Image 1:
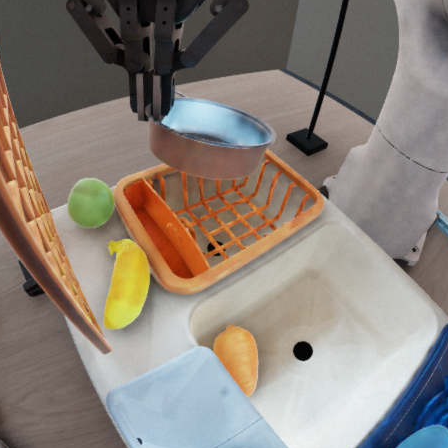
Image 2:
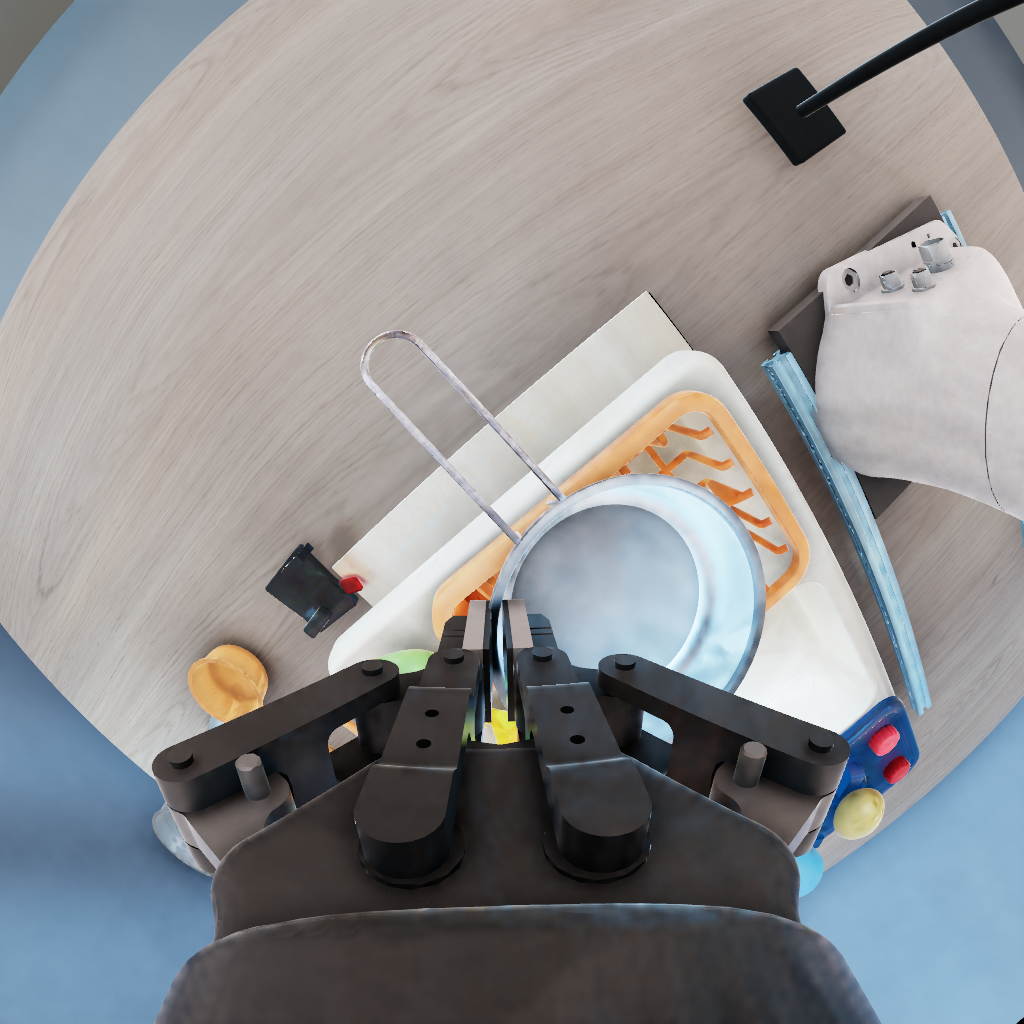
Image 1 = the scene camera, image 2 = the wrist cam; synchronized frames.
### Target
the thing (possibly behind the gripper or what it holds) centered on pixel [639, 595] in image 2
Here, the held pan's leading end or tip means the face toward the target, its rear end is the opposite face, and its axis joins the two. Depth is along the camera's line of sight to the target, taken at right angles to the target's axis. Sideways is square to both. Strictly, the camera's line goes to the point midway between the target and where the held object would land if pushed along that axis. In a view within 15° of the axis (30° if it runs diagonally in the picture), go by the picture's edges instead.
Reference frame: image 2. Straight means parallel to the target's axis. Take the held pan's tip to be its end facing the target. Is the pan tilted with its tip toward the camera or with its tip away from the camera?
It's tilted 8° with its tip away from the camera.
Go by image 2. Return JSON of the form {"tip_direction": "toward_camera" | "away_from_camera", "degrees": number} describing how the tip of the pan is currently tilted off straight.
{"tip_direction": "away_from_camera", "degrees": 8}
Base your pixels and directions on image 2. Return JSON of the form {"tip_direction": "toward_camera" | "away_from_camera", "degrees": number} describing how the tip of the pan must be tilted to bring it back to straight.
{"tip_direction": "toward_camera", "degrees": 8}
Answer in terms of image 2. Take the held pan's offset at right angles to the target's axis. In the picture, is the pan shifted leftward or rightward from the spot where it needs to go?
It's shifted leftward.
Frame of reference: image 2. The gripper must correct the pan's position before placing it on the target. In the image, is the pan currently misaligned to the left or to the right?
To the left
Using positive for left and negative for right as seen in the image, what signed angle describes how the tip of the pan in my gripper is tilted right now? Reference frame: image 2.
12°
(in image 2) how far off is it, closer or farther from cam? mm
closer, 21.1 mm
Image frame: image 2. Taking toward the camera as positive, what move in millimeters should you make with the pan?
-21.1 mm
